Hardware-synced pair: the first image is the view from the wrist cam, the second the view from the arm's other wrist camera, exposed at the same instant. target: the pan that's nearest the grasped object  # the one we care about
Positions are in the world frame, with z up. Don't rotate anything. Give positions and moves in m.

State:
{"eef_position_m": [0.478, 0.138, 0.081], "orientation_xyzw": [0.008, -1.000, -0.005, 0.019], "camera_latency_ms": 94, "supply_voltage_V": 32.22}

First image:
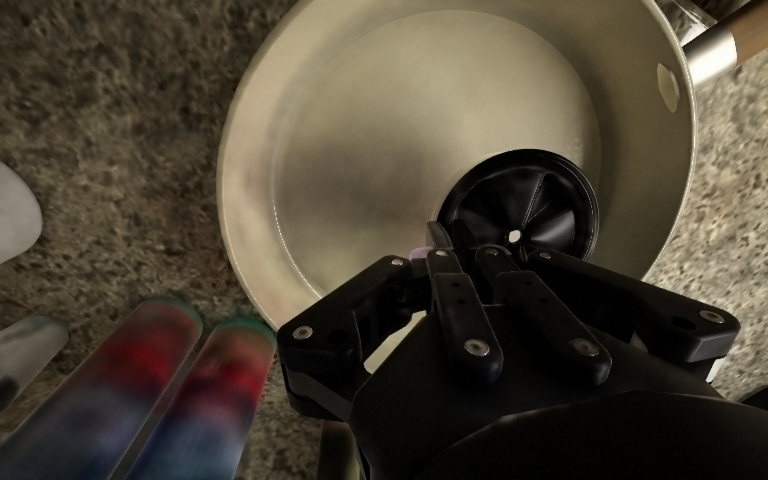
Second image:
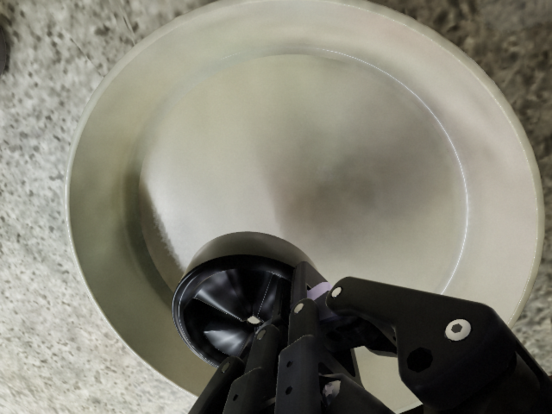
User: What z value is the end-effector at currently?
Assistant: 0.081

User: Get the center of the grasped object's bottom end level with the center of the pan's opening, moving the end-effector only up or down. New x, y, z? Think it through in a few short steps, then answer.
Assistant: Now at [0.478, 0.138, 0.081]
Move by [0.000, 0.000, -0.004]
x: 0.478 + 0.000 = 0.478
y: 0.138 + 0.000 = 0.138
z: 0.081 - 0.004 = 0.077
Answer: [0.478, 0.138, 0.077]
